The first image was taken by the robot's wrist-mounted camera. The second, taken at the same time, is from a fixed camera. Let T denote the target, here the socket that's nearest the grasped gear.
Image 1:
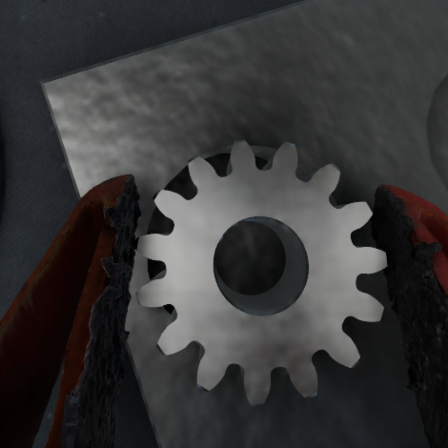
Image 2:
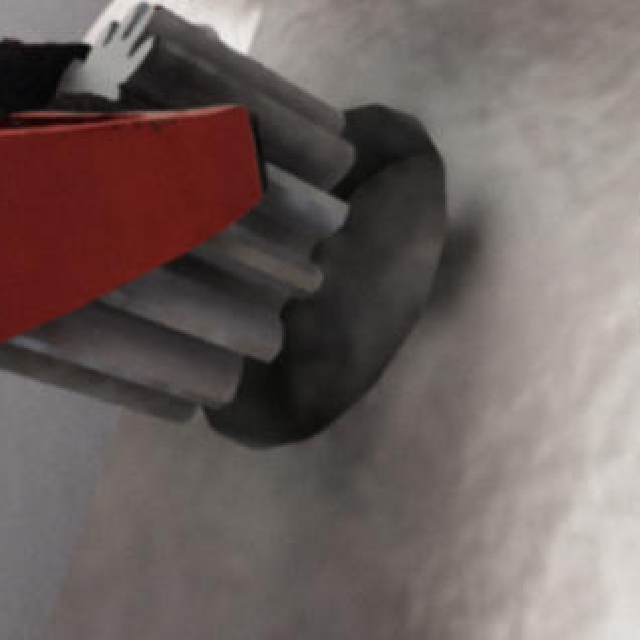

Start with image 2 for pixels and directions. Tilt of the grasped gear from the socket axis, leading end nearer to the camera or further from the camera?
Nearer
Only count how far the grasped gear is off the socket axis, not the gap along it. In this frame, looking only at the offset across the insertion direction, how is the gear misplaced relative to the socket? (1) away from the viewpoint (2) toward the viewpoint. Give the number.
1
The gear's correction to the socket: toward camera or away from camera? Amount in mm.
Toward camera, 2 mm.
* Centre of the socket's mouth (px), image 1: (249, 246)
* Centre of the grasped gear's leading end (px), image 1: (249, 257)
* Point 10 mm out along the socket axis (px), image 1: (260, 248)
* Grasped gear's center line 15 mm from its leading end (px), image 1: (255, 261)
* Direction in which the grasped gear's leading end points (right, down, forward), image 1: [0.02, 0.23, 0.97]
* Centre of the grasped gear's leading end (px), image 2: (248, 254)
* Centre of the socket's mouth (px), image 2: (309, 263)
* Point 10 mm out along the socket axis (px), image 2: (246, 236)
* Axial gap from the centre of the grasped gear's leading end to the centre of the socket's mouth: 7 mm
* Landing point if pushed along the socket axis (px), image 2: (295, 274)
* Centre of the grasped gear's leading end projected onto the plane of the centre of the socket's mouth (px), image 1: (242, 255)
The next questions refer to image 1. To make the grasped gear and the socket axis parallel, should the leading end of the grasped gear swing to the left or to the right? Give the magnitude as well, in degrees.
9° left
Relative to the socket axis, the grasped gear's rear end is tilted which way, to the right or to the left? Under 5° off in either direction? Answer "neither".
Left
